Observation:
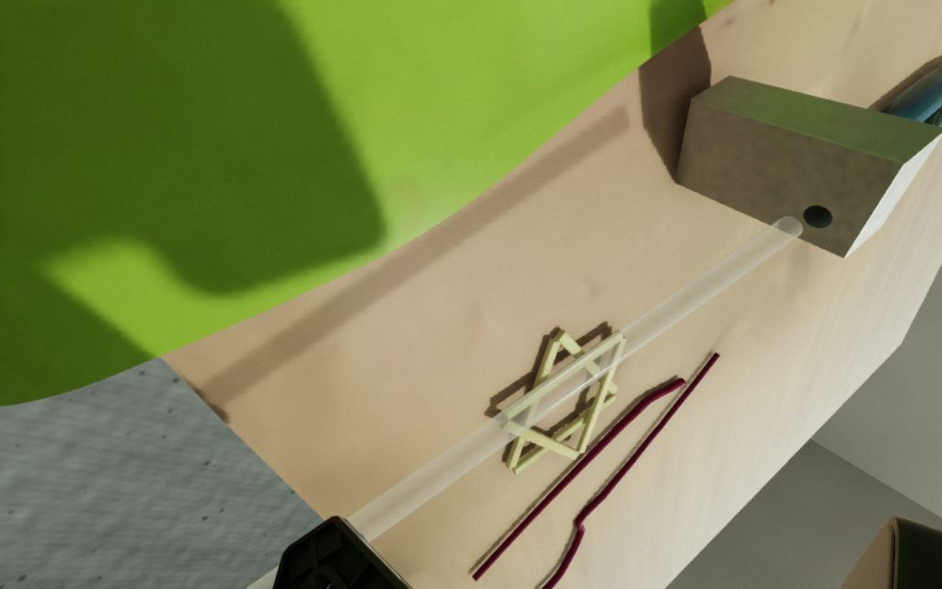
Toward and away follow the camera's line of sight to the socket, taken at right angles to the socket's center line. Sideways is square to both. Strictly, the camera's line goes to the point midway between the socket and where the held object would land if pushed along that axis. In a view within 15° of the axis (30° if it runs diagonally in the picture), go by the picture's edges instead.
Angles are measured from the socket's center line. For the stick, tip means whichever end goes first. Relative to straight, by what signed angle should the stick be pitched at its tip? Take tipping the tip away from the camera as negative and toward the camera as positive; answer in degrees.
-3°

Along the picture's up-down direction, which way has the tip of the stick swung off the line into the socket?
Downward

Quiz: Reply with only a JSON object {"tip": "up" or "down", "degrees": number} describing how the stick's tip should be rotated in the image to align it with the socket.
{"tip": "up", "degrees": 3}

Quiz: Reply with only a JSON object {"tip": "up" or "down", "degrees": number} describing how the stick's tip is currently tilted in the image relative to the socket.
{"tip": "down", "degrees": 3}

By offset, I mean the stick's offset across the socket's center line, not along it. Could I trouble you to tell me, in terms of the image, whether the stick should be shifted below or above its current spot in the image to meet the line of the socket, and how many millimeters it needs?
Below, 2.8 mm

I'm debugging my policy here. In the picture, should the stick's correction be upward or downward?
Downward

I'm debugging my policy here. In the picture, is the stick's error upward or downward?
Upward
